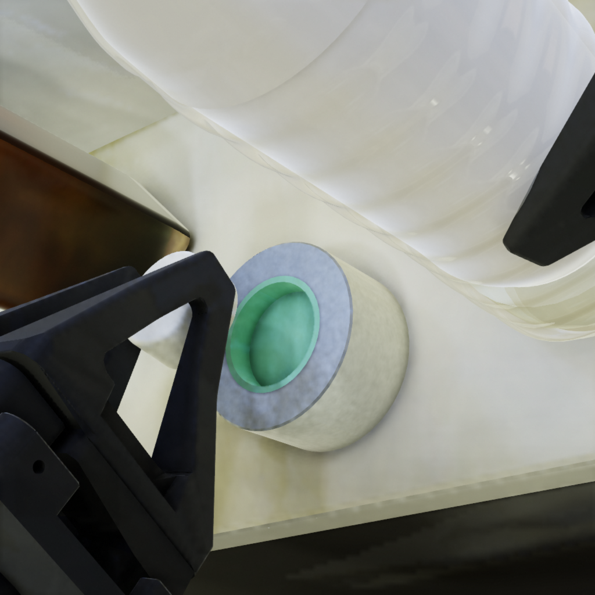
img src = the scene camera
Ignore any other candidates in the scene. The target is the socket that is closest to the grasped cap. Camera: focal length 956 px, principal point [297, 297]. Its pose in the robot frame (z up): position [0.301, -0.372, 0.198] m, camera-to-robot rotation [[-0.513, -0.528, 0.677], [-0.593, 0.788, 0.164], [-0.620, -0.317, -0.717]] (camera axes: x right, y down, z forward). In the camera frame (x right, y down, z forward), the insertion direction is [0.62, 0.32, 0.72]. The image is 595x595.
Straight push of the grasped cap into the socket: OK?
No. Tilt the grasped cap's rear end 9.8° toward the bottom of the picture and 5.3° toward the viewer, pivoting on its leading end. Move the grasped cap 5.6 mm toward the top of the picture and 3.9 mm toward the viewer. Then guide it straight in.
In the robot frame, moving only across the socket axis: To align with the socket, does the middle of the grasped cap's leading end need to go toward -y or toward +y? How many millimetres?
-y, 6.5 mm
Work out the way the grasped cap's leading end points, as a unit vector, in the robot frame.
[-0.14, 0.13, -0.98]
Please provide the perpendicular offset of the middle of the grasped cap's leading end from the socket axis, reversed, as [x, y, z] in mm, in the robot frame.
[-2.0, -6.5, 0.0]
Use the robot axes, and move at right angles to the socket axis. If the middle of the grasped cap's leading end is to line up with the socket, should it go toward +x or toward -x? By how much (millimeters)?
-x, 2.0 mm
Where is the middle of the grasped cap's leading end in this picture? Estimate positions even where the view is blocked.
[196, 321]
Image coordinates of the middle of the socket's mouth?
[270, 333]
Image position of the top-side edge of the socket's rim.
[293, 283]
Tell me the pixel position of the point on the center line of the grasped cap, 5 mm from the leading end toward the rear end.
[184, 313]
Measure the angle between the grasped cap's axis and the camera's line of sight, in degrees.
54.8°
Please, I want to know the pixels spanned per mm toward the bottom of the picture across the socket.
3.3
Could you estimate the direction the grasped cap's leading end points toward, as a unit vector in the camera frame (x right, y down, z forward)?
[0.60, 0.49, 0.63]
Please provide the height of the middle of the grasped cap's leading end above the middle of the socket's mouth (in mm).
25.4 mm
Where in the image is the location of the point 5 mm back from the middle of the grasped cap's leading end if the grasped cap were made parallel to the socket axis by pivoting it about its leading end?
[184, 316]
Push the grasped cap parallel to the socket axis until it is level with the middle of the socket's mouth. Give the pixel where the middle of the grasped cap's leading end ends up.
[255, 346]
